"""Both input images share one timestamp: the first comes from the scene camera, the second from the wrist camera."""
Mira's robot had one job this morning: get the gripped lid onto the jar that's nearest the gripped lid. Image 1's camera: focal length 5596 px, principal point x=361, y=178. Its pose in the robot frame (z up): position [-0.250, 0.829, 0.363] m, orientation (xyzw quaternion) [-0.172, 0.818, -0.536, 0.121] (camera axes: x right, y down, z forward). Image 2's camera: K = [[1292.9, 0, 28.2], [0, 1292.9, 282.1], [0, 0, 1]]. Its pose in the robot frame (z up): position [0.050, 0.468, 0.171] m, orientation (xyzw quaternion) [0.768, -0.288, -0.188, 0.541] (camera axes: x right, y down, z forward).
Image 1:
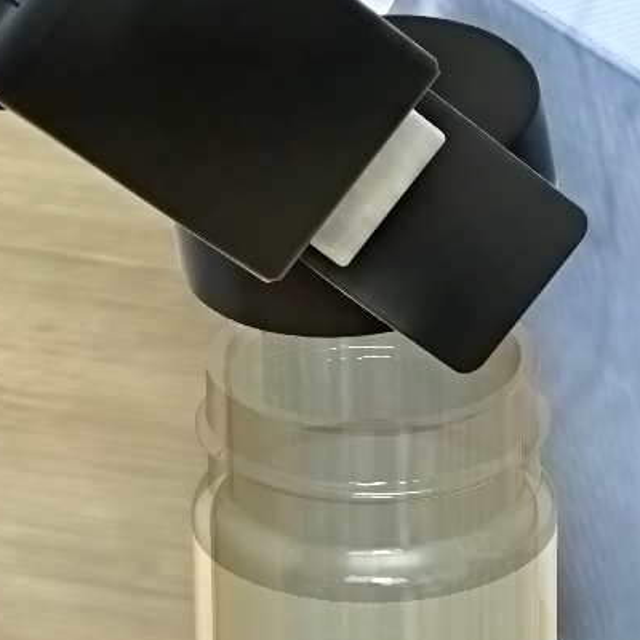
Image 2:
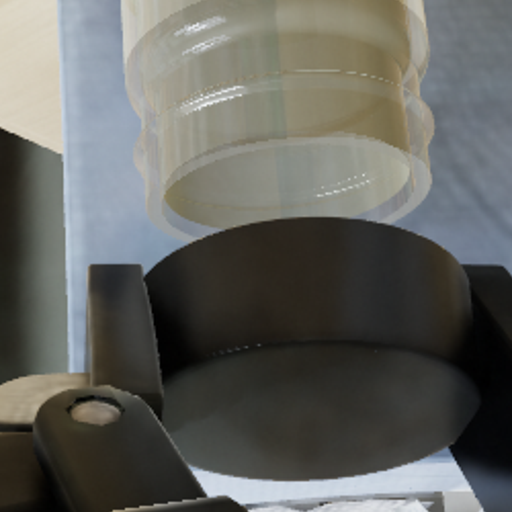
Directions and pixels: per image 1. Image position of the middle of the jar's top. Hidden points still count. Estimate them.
x=372, y=355
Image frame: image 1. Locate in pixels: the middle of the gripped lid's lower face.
x=370, y=233
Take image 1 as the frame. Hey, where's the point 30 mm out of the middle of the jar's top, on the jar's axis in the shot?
x=369, y=100
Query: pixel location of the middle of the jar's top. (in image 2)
x=286, y=199
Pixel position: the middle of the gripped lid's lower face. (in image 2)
x=296, y=305
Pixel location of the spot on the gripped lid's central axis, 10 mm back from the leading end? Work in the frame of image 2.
x=302, y=376
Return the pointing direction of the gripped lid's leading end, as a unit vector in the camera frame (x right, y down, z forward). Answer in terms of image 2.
[0.04, -0.86, 0.51]
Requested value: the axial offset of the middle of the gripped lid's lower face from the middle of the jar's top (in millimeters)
14.5
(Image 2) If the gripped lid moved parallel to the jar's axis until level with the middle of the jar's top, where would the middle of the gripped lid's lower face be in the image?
x=286, y=199
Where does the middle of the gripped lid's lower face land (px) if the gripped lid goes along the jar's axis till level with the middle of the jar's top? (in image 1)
x=372, y=355
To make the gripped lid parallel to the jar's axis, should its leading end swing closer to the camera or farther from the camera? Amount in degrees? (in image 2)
11° closer
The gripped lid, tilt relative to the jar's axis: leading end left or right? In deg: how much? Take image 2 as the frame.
1° right
